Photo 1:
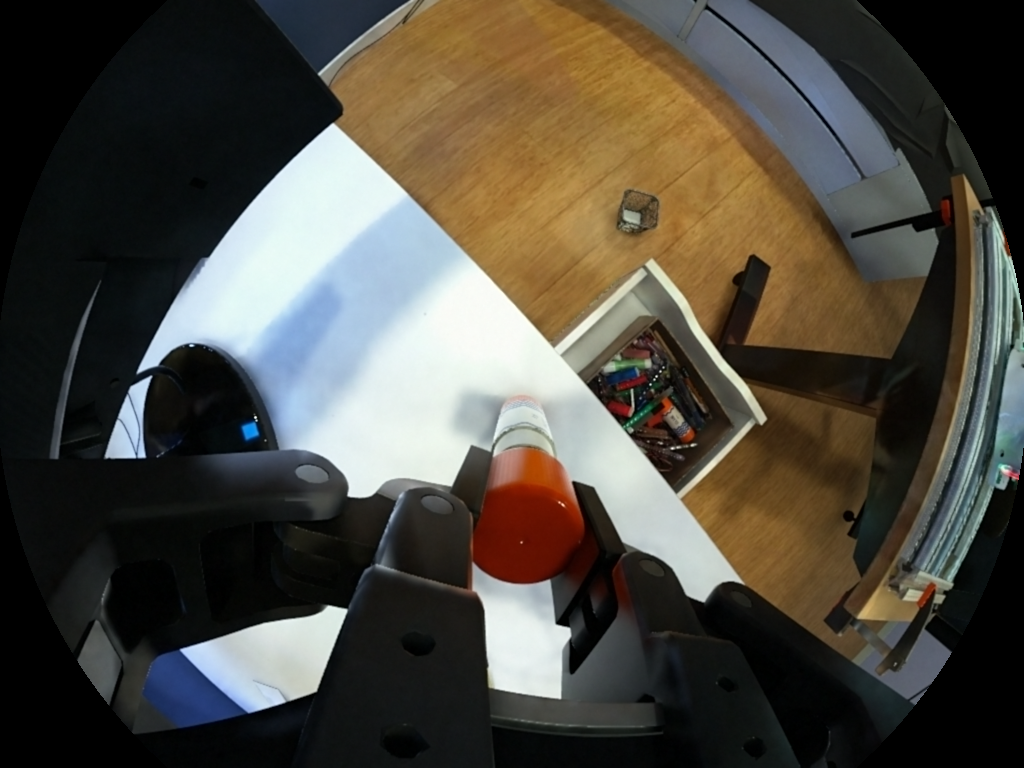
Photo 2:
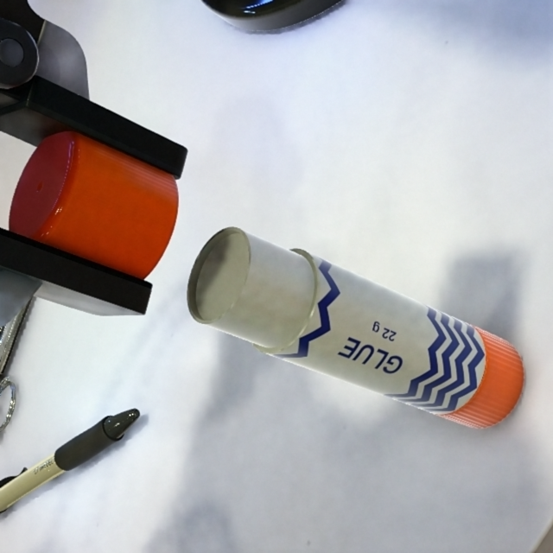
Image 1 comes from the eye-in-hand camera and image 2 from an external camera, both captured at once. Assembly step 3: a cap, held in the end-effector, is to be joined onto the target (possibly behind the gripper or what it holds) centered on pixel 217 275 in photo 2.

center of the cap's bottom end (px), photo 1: x=523, y=493
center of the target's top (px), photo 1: x=524, y=476
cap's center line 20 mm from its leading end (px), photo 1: x=523, y=530
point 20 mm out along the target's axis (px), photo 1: x=524, y=501
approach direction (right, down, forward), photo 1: [0.02, -0.12, 0.99]
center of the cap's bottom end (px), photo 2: x=141, y=229
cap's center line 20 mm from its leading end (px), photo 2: x=59, y=195
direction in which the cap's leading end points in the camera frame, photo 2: [0.75, 0.32, 0.58]
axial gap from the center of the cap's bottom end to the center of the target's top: 24.1 mm
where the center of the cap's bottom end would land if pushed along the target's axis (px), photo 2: x=230, y=265
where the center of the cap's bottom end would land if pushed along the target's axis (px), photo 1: x=522, y=464
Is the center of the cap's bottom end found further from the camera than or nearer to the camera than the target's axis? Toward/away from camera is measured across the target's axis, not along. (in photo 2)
nearer
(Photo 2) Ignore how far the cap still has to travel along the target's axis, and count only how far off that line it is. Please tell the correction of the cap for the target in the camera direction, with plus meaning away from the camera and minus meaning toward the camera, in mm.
+3.3 mm
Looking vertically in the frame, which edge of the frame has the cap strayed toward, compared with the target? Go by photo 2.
The top edge
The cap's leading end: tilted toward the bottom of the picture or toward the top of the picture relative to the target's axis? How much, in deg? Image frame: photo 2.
0 deg
